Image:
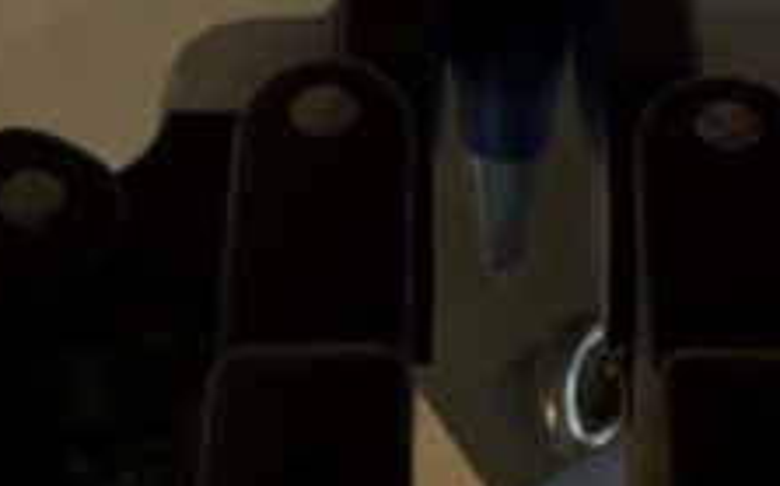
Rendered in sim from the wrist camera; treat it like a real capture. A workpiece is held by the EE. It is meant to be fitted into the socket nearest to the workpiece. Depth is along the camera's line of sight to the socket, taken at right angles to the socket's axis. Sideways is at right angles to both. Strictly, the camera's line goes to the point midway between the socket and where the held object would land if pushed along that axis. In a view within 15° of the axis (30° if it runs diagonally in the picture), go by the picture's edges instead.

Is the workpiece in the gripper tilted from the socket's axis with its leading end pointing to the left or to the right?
left
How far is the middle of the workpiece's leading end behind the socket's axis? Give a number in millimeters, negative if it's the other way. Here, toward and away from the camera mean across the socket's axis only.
6.4
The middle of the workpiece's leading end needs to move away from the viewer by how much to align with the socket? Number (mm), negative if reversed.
-6.4
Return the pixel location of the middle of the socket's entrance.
(543, 385)
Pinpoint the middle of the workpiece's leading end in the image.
(504, 271)
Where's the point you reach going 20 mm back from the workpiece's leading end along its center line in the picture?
(506, 84)
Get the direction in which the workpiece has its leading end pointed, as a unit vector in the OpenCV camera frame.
[0.01, 0.89, 0.45]
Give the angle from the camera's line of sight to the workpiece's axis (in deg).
51°
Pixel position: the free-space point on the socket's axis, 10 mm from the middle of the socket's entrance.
(495, 314)
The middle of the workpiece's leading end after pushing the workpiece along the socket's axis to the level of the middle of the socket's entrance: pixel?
(539, 325)
